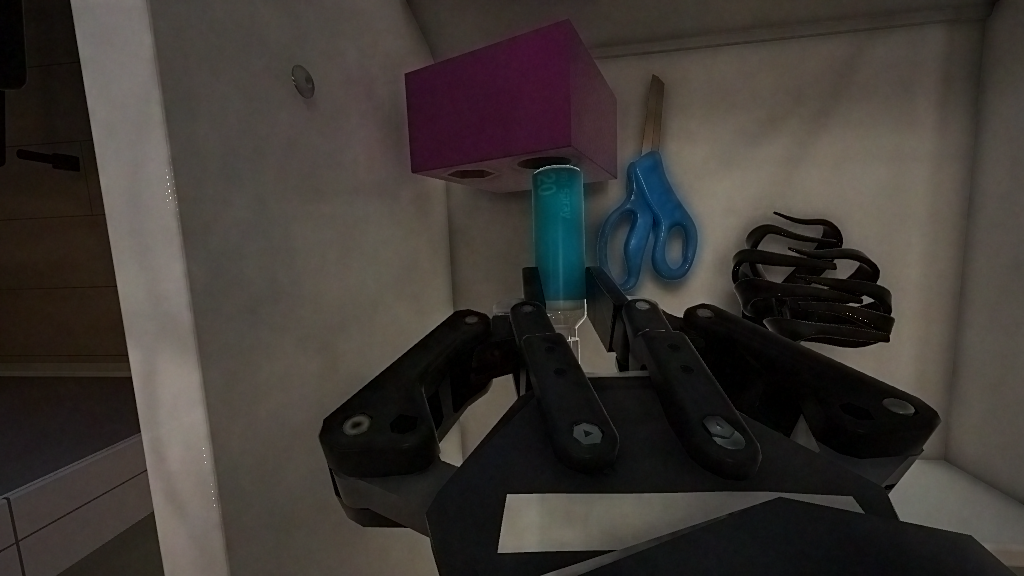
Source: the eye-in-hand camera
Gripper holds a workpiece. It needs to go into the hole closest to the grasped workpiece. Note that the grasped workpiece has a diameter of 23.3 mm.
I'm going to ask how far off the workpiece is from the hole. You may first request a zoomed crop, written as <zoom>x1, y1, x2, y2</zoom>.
<zoom>420, 130, 650, 360</zoom>
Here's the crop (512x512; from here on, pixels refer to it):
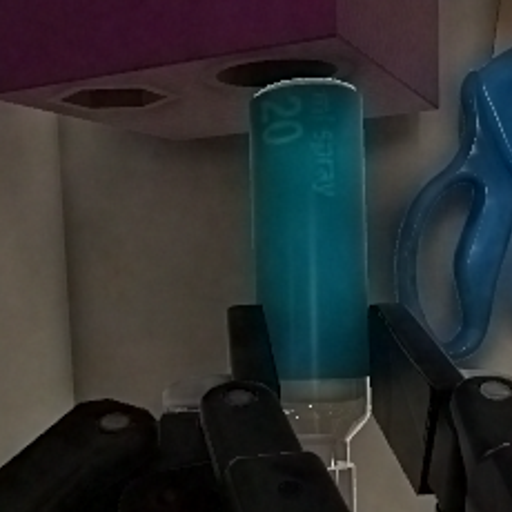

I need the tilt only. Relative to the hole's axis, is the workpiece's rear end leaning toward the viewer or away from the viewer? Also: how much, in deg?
Toward, 7 degrees
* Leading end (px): (304, 92)
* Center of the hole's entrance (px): (276, 74)
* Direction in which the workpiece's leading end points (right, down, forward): [-0.03, -1.00, 0.01]
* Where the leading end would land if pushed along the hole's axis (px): (304, 73)
